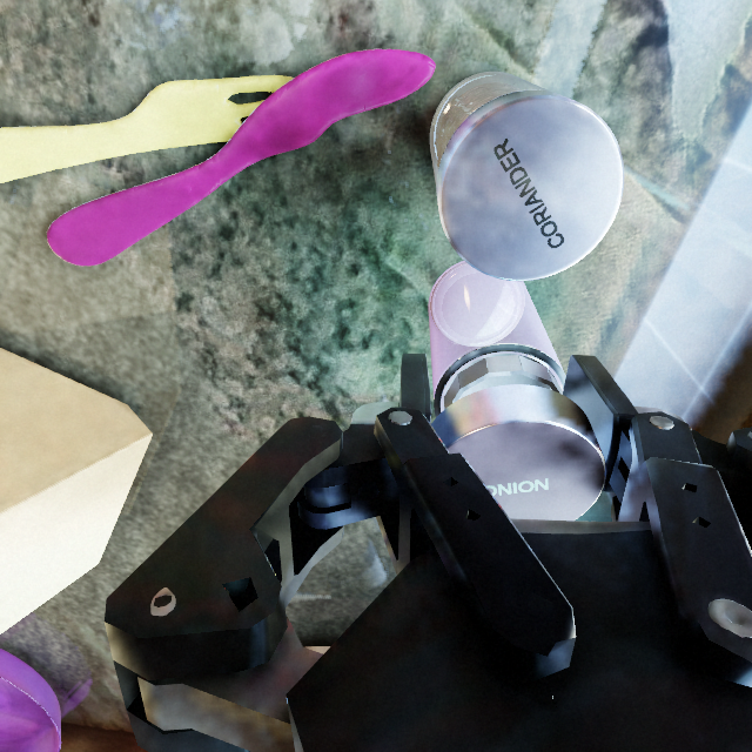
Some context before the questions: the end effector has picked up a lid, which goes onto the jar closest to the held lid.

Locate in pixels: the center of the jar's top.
(505, 422)
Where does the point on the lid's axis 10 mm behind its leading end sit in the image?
(512, 478)
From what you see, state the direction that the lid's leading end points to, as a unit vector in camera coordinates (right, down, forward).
[0.02, -0.61, 0.79]
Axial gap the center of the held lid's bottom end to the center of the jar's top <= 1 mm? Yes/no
no
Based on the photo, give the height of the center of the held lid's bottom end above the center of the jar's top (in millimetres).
25 mm
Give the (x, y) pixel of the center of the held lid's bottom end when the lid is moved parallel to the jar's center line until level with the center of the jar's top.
(493, 395)
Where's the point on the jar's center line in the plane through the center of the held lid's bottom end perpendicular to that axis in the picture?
(519, 478)
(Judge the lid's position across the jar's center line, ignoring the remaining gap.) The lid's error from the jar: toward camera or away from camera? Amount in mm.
Toward camera, 11 mm.
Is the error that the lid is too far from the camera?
No
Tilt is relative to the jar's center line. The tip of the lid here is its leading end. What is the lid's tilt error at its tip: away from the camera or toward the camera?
The tip is off by 6° toward the camera.
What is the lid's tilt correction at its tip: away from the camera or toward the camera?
The tip needs 6° away from the camera.
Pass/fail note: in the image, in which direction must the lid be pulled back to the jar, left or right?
Right
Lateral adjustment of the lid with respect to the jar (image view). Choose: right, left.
Right
